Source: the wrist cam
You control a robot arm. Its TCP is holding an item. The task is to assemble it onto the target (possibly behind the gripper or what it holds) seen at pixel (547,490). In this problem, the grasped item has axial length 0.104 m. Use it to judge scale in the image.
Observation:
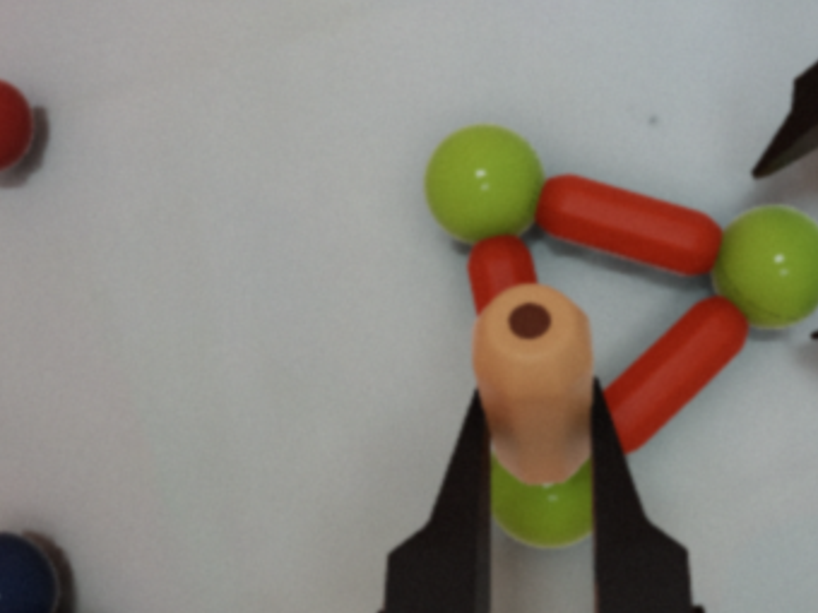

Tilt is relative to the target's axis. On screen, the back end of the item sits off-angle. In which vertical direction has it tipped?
Up
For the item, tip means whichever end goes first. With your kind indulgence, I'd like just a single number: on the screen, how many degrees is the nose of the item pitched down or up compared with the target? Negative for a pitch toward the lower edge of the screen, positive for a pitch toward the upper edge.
-24°
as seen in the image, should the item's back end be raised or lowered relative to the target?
it should be lowered.
